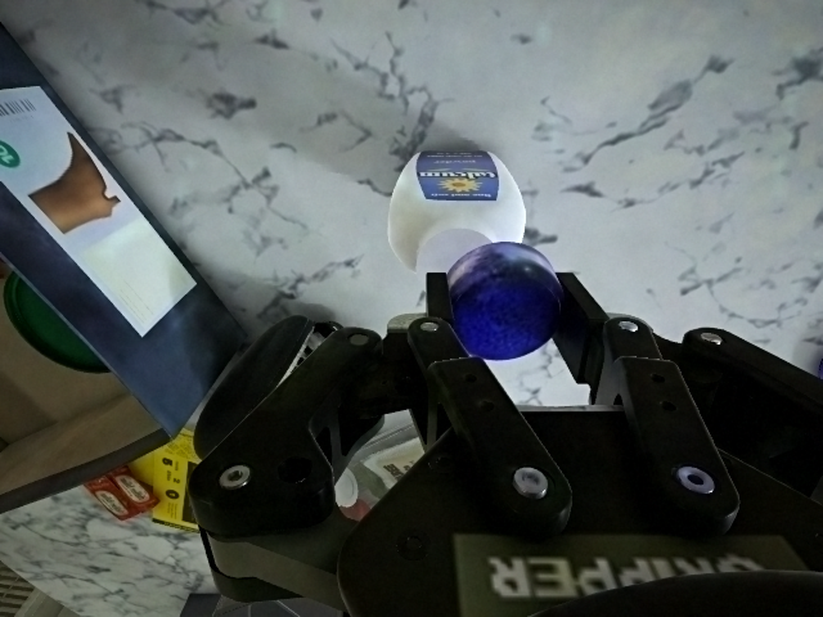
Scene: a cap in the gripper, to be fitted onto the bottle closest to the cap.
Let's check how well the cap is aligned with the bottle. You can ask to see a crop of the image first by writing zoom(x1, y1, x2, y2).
zoom(370, 210, 620, 460)
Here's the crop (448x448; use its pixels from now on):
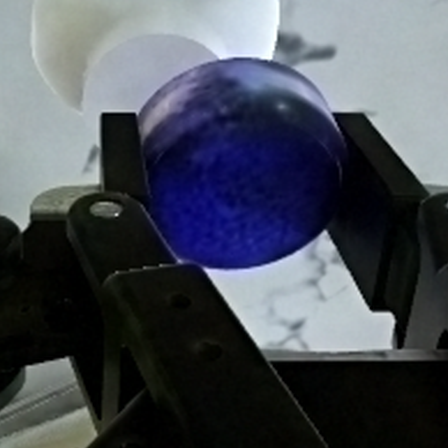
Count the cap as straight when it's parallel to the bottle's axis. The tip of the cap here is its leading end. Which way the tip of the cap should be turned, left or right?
It should be turned to the right.
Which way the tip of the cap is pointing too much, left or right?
It points too much to the left.
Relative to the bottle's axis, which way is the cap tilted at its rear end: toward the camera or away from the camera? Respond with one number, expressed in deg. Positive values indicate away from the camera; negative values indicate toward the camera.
7
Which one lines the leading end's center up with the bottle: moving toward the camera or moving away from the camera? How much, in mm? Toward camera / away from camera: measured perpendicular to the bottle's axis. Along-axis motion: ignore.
Away, 6 mm
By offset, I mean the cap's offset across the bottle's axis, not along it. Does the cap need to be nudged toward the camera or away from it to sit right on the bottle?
Away from it
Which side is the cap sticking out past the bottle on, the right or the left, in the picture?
right
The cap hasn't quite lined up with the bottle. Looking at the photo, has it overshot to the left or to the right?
It has overshot to the right.
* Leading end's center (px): (229, 146)
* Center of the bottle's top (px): (157, 105)
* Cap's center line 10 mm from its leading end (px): (237, 176)
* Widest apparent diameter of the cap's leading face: 209 px
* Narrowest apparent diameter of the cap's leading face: 163 px
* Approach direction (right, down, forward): [0.06, -0.50, 0.87]
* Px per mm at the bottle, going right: 4.2
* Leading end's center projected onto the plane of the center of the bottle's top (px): (214, 73)
